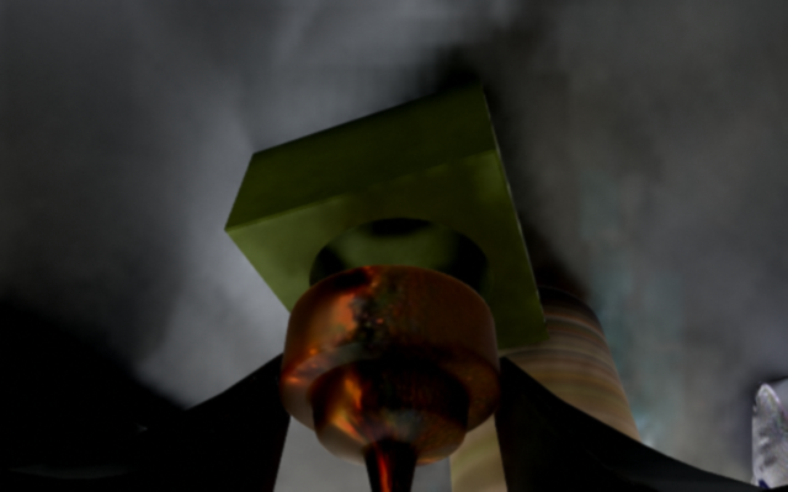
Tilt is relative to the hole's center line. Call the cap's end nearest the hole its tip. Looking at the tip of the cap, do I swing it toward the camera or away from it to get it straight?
Away

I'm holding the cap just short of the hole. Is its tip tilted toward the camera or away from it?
Toward the camera.

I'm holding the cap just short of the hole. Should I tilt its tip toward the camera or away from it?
Away from the camera.

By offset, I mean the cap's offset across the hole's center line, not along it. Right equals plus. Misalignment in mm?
-3 mm

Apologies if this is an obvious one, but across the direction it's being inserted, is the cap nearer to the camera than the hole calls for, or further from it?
nearer

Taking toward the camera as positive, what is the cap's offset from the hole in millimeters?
6 mm

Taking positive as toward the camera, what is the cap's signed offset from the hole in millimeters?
+6 mm
